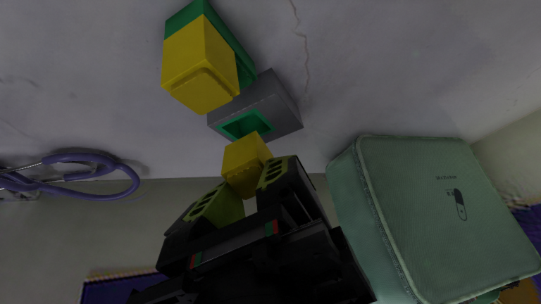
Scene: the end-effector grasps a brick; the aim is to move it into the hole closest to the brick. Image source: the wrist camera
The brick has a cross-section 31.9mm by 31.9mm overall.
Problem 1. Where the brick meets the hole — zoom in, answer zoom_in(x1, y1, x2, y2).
zoom_in(170, 80, 340, 250)
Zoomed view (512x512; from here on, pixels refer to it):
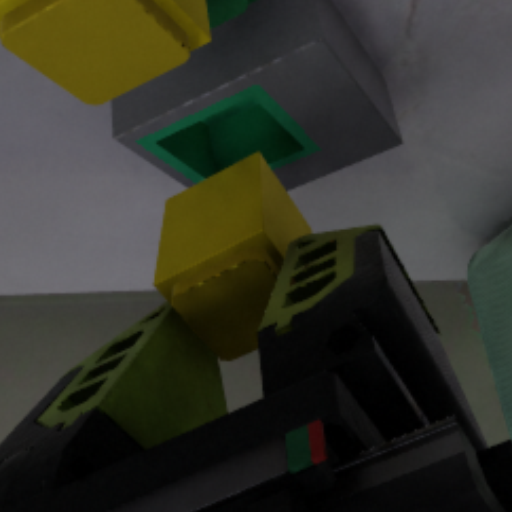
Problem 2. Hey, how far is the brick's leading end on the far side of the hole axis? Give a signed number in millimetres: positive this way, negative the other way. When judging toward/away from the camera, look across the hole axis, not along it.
-5.0
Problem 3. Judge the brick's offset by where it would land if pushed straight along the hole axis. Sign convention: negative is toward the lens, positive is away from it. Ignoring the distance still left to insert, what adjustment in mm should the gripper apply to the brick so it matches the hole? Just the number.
5.0
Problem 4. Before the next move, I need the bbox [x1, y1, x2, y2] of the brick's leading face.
[165, 150, 312, 272]
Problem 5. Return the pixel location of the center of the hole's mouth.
[232, 145]
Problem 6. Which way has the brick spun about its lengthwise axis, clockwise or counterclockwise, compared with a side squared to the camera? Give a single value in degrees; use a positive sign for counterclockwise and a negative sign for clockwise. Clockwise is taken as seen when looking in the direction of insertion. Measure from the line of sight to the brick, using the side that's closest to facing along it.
31
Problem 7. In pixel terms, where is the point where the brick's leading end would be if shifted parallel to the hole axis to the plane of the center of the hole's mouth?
[228, 137]
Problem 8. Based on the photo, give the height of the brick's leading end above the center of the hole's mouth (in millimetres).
28.4 mm
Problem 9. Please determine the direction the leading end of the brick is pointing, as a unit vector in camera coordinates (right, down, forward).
[-0.08, -0.56, 0.82]
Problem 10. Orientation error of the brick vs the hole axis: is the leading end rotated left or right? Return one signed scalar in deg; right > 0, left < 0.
4
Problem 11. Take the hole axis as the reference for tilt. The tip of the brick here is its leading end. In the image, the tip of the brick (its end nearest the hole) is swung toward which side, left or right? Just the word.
right
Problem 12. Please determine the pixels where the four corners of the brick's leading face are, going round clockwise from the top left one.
[165, 200], [258, 150], [312, 229], [223, 272]
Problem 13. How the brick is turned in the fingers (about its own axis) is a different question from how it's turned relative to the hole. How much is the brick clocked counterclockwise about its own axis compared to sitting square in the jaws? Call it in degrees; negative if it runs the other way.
1
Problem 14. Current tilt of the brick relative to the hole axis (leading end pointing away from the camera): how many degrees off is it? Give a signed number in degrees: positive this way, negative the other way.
28
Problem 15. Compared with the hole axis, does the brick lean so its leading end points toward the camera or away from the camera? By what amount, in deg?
Away, 28 deg
